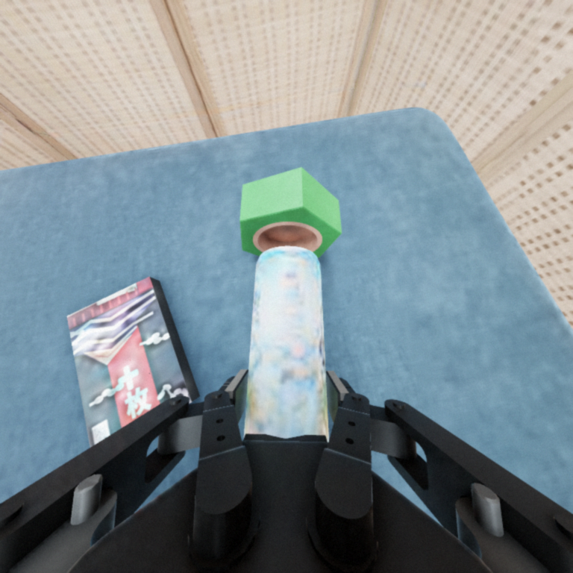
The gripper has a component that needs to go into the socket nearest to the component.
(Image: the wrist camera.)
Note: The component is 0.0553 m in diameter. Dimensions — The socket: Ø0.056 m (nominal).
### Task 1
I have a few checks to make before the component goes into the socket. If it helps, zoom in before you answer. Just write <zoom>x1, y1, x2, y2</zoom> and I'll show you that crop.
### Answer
<zoom>110, 150, 450, 490</zoom>
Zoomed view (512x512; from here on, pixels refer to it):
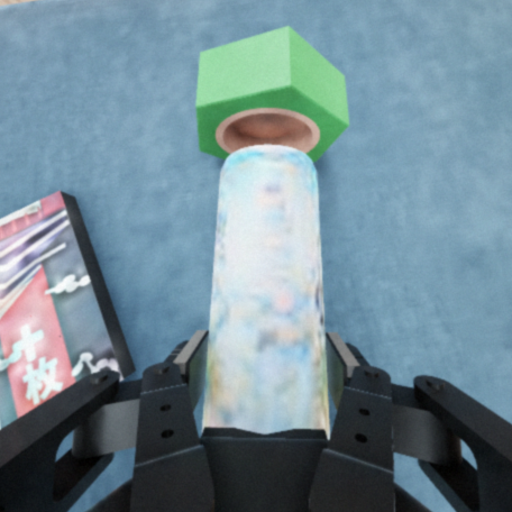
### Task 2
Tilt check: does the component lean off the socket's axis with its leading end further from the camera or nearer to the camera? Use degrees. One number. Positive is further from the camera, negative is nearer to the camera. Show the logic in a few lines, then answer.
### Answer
If it were straight, the component would be seen about 66° from end-on
It's seen about 64° from end-on
Its rear end leans 66 - 64 = 2° nearer to the camera, so its leading end points further from the camera
Final answer: 2
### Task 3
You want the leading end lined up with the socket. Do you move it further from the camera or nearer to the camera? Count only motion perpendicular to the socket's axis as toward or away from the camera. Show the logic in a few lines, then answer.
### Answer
Leading end at (268, 166), socket at (267, 140)
Gap along the axis ≈ 20.6 mm
Pushed straight in, it lands at (268, 135)
Its miss has a component of 5.0 px nearer to the camera
Scale that way ≈ 0.83 px/mm
Offset = 5.0 / 0.83 = 6.0 mm
Final answer: Further
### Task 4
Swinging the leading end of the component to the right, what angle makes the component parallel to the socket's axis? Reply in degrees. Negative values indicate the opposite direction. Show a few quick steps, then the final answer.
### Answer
Leading end at (268, 166)
50 mm back along its center line: (267, 252)
If it were straight, that would be at (269, 252)
The difference has a component of 1.5 px to the left
At about 1.87 px/mm, that's 1.5 / 1.87 = 0.8 mm
Its rear end leans asin(0.8 / 50) = 1° that way, so its leading end points to the right
Final answer: -1
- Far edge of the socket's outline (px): (267, 159)
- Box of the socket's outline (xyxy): [222, 113, 312, 159]
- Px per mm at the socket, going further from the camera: 0.8
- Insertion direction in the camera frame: [0.00, -0.96, 0.27]
